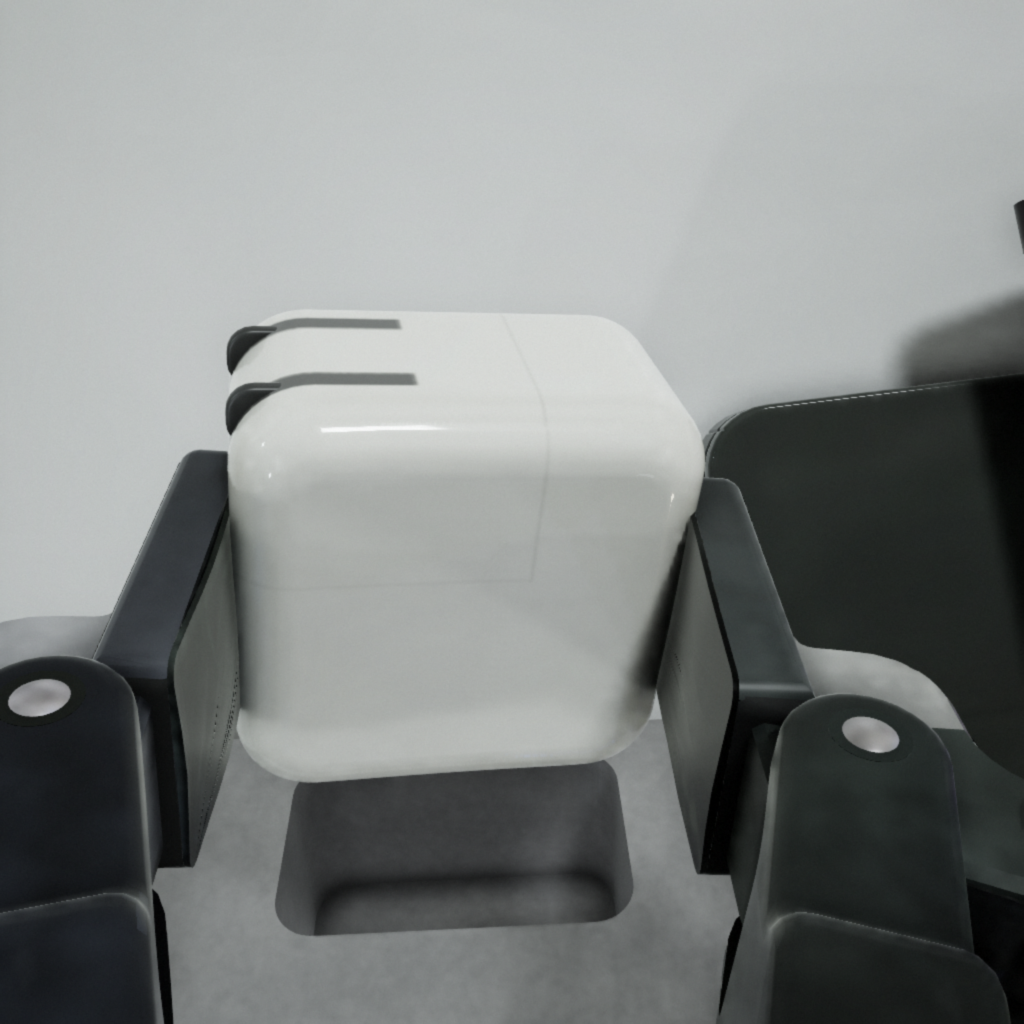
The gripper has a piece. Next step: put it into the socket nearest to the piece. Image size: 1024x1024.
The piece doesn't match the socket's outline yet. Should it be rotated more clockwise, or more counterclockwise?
It should be rotated more clockwise.

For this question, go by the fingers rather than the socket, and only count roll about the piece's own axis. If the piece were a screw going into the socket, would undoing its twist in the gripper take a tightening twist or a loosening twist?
It would take a tightening twist of 10 degrees.

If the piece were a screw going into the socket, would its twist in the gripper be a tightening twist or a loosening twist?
It would be a loosening twist of 10 degrees.

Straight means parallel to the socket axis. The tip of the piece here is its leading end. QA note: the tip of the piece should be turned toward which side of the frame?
Right

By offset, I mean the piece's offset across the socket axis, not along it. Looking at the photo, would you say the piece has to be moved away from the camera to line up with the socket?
Yes

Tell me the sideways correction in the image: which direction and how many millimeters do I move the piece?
Right, 1.1 mm

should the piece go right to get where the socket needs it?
yes

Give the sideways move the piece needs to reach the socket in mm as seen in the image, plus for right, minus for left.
+1.1 mm
